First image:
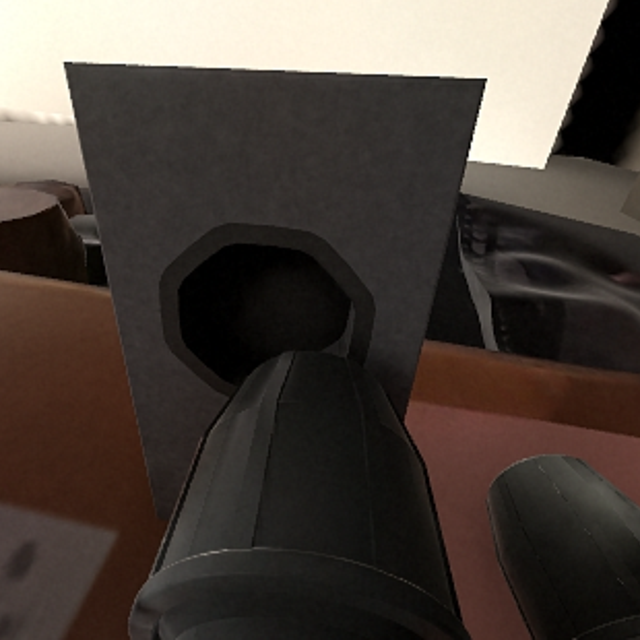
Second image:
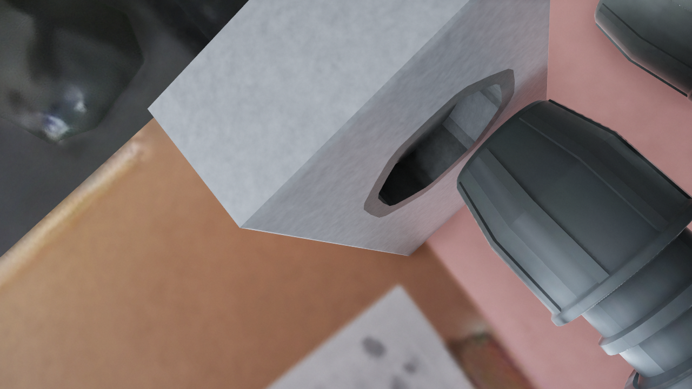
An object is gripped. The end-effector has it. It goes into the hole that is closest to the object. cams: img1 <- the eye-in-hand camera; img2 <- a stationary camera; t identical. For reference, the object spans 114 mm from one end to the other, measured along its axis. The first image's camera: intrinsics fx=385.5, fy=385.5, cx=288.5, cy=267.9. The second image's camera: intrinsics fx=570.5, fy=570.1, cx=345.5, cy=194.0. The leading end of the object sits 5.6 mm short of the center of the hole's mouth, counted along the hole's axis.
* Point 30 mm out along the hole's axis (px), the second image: (525,234)
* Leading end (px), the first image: (313,403)
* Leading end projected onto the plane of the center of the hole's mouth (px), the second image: (485,130)
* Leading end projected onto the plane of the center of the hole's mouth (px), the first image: (314,386)
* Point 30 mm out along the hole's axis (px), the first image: (234,430)
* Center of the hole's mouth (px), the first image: (264,325)
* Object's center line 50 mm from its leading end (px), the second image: (639,278)
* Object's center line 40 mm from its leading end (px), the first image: (299,612)
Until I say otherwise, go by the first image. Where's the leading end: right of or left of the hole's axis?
Right
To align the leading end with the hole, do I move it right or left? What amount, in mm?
Left, 14.4 mm
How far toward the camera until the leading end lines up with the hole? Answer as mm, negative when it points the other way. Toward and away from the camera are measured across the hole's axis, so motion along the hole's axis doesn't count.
16.3
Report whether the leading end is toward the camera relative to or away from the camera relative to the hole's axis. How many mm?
Away, 16.3 mm
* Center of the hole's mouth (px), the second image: (441,148)
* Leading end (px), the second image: (499,143)
